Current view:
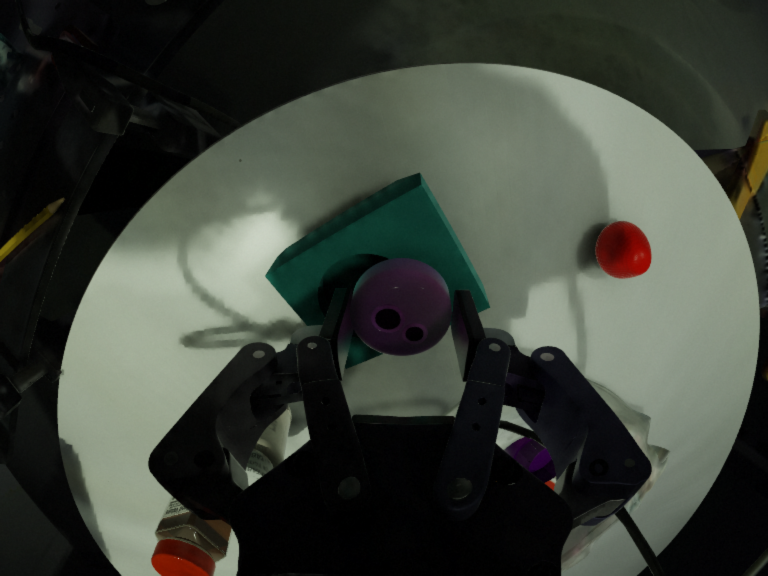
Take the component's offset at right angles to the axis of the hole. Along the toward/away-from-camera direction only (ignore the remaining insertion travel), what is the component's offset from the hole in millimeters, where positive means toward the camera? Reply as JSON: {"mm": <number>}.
{"mm": 8}
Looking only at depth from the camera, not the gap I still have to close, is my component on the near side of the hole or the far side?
It's on the near side.
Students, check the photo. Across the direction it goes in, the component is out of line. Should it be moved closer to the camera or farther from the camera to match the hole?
Farther
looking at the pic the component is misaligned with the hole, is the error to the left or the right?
to the right
